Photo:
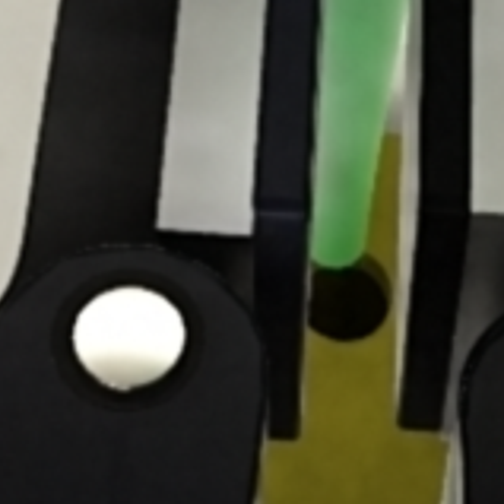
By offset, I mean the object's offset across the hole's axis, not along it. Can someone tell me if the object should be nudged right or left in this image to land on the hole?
It should be nudged right.
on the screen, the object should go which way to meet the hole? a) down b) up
a
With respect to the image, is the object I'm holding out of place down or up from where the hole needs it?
up
